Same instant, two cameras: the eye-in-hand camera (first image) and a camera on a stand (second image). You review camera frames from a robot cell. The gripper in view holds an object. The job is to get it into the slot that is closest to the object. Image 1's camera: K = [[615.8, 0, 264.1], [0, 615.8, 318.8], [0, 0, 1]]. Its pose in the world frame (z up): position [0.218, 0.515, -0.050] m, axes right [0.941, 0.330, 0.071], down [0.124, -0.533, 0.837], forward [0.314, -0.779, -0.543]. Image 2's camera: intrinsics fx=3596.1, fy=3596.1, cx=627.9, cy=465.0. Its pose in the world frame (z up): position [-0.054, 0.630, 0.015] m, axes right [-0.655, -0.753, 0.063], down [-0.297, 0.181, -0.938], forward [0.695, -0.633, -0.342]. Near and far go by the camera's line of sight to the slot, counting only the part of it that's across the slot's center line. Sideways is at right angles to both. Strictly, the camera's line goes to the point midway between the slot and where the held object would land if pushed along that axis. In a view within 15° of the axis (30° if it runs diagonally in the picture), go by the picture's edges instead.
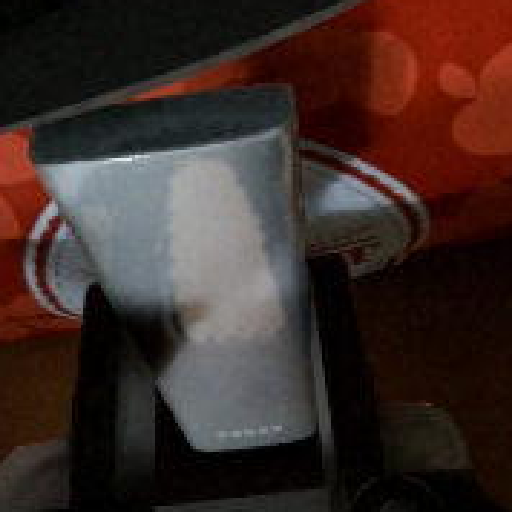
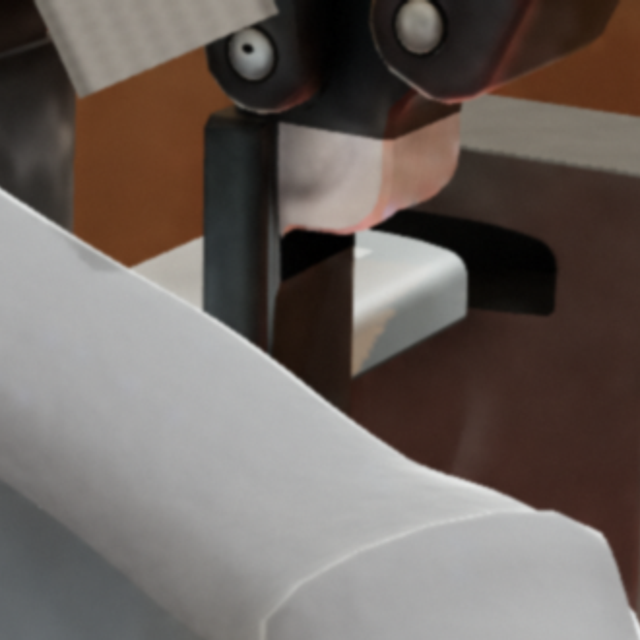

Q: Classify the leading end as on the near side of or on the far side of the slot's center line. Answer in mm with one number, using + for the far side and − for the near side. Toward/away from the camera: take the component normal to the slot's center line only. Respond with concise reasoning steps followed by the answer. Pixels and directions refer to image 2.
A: Image 2: leading end at (350, 266), slot at (433, 258)
Image 1: leading end at (253, 428), slot at (235, 443)
Let g be the gap along the axis, d the offset away from image 2's camera, and s the offset downward in image 2
s ≈ -3.8 mm
In image 2 it looks 8.9 mm out along the axis: 0.5 g + 0.86 d + 0.01 s = 8.9
In image 1 it looks 5.3 mm across the axis (right is positive): 0.96 d - 0.28 s = 5.3
Solving: g = 10.3 mm, d = 4.4 mm
Answer: 4.4

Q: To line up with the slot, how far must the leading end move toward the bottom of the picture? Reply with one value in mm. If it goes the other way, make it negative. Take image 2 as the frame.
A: 3.8

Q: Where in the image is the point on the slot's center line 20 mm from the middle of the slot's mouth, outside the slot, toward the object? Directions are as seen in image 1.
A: (222, 411)

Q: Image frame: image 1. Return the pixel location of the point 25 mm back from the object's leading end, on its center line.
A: (239, 381)

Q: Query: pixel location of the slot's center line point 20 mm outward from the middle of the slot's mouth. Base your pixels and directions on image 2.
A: (355, 300)

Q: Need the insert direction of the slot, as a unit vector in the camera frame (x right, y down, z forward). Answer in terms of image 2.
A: [0.39, -0.29, 0.87]

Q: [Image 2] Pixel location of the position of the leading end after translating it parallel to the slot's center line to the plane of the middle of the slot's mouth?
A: (389, 245)

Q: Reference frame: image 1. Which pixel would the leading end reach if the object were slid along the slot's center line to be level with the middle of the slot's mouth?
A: (258, 443)

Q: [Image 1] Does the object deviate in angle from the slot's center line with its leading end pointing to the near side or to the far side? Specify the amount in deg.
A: 1° to the far side

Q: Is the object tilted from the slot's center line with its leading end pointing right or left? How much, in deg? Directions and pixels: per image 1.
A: 1° left
